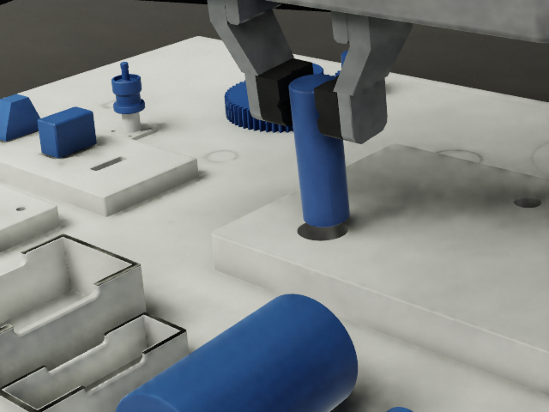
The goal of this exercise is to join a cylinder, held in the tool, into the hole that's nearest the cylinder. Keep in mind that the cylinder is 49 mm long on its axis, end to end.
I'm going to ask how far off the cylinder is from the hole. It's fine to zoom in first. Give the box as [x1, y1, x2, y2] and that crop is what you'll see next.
[220, 50, 470, 300]
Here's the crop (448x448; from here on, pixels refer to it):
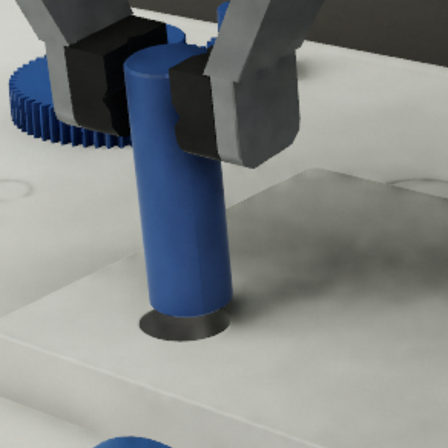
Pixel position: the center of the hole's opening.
(184, 320)
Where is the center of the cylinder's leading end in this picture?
(191, 298)
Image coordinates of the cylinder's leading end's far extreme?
(190, 278)
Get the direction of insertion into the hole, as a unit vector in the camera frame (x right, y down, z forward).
[0.06, 0.92, 0.40]
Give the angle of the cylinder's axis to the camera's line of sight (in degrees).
62°
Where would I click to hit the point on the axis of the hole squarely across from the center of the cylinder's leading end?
(183, 303)
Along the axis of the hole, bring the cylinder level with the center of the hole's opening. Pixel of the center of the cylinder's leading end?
(192, 315)
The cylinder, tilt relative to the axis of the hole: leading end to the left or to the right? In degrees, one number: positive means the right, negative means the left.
+3
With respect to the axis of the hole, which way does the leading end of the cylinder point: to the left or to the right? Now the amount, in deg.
right, 3°
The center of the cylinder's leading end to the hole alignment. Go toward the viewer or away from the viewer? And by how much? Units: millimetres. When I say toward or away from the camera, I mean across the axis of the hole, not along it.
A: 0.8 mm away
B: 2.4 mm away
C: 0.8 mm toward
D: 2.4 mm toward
D
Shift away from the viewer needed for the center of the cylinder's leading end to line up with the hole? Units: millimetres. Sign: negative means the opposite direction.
-2.4
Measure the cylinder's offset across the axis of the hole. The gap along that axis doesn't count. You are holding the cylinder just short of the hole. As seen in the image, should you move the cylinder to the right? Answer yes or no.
No
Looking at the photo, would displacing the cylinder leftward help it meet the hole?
Yes
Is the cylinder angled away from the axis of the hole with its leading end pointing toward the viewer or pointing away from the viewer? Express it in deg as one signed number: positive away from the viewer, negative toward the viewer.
+4
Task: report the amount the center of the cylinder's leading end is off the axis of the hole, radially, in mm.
2.8 mm
